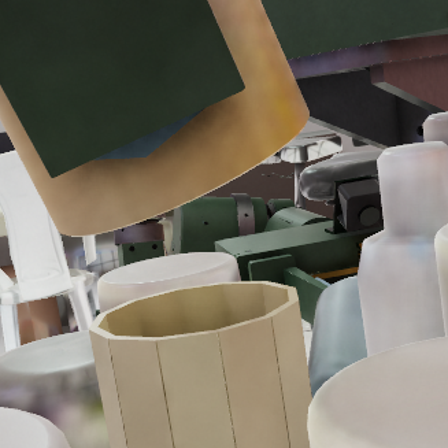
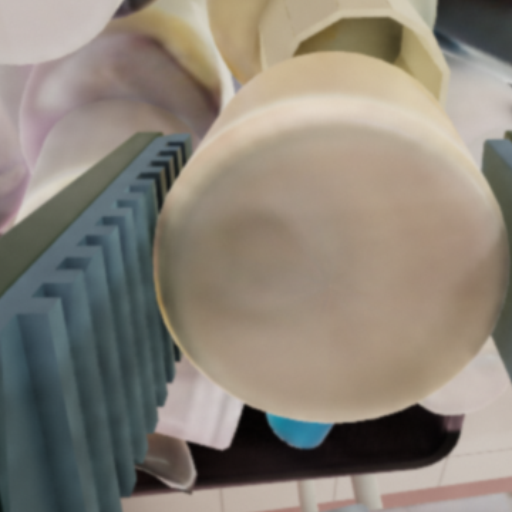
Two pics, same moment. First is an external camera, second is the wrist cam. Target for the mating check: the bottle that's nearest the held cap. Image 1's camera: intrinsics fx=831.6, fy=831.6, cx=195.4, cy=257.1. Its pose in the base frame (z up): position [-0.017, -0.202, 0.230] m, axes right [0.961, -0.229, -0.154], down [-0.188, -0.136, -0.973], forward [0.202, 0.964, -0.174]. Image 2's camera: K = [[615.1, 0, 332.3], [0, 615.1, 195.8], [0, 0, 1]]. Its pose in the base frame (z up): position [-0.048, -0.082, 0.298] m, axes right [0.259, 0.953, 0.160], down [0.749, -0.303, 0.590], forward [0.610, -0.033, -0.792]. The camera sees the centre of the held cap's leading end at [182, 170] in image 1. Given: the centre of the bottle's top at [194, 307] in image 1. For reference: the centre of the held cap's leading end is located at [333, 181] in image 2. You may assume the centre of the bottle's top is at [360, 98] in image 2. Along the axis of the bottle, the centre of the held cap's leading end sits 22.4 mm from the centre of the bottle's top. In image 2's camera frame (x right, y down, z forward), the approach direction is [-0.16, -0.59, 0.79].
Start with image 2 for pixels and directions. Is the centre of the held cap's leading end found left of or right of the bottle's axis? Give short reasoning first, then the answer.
Leading end at [333, 181], bottle at [360, 98]
Gap along the axis ≈ 22.4 mm
Pushed straight on, it lands at [314, 111]
Its miss has a component of 48.4 px left
Scale that way ≈ 5.47 px/mm
Offset = 48.4 / 5.47 = 8.8 mm
=> left
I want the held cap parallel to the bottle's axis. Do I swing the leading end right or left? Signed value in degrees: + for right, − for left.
-4
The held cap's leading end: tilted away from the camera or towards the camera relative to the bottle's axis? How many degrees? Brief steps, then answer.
Leading end at [333, 181]
30 mm back along its center line: [335, 275]
If it were straight, that would be at [375, 329]
The difference has a component of 54.7 px towards the camera
At about 6.12 px/mm, that's 54.7 / 6.12 = 8.9 mm
Its tail end leans asin(8.9 / 30) = 17° that way, so its leading end points away from the camera
=> away, 17 deg
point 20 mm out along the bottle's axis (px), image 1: [174, 183]
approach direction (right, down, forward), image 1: [0.15, 0.97, 0.17]
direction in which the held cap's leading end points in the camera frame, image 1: [0.41, 0.86, 0.30]
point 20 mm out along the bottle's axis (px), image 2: [385, 156]
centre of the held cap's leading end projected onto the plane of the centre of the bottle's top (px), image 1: [206, 319]
